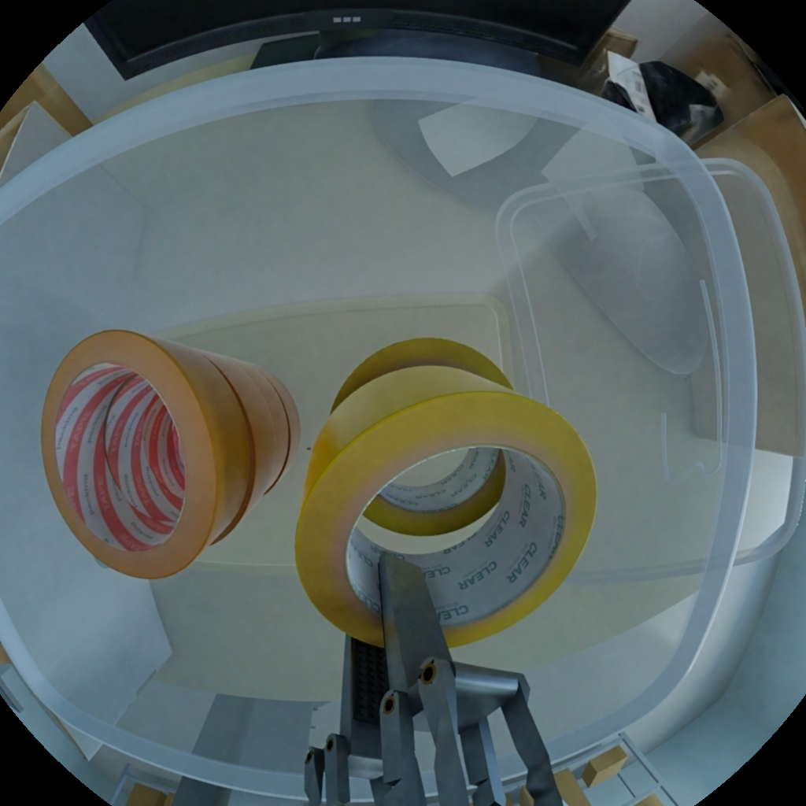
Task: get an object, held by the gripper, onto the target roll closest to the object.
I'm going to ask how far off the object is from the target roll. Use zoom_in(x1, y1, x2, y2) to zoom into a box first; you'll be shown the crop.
zoom_in(170, 280, 660, 770)
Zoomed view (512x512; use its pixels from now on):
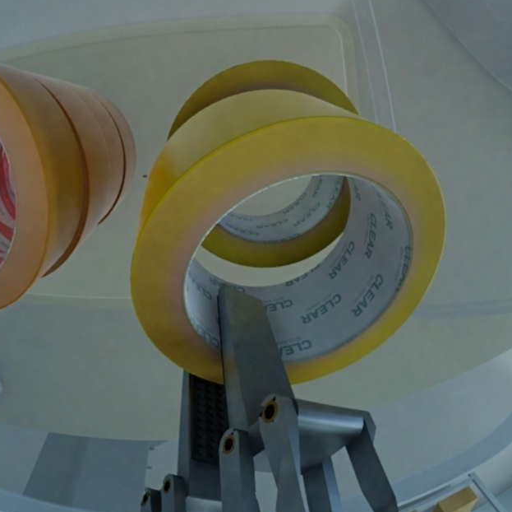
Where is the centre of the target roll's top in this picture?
[272, 168]
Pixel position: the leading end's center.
[267, 211]
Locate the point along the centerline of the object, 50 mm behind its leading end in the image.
[298, 269]
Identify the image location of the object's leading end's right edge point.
[373, 201]
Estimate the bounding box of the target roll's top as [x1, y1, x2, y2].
[163, 59, 370, 267]
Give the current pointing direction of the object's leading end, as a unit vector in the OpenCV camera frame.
[-0.17, -0.23, 0.96]
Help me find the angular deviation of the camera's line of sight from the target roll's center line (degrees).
14°
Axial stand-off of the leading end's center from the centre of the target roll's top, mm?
Hard to tell when looking along the axis: about 5 to 26 mm. A side view would settle it.
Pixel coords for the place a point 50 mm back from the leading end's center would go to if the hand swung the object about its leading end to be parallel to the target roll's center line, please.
[291, 247]
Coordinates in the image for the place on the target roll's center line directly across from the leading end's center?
[280, 174]
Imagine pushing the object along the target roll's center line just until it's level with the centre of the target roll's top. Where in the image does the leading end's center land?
[261, 201]
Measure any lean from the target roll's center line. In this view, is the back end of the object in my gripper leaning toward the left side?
No
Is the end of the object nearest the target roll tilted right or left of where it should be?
left
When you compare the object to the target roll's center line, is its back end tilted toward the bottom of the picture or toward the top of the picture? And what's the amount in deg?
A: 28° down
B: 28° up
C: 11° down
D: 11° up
C
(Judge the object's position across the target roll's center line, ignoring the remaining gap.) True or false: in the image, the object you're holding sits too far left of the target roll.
True
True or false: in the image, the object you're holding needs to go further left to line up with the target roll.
False
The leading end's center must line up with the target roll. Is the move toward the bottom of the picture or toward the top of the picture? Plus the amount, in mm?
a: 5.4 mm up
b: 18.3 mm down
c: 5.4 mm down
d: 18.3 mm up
d
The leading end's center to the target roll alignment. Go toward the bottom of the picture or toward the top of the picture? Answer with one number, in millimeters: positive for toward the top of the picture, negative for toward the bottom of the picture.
18.3
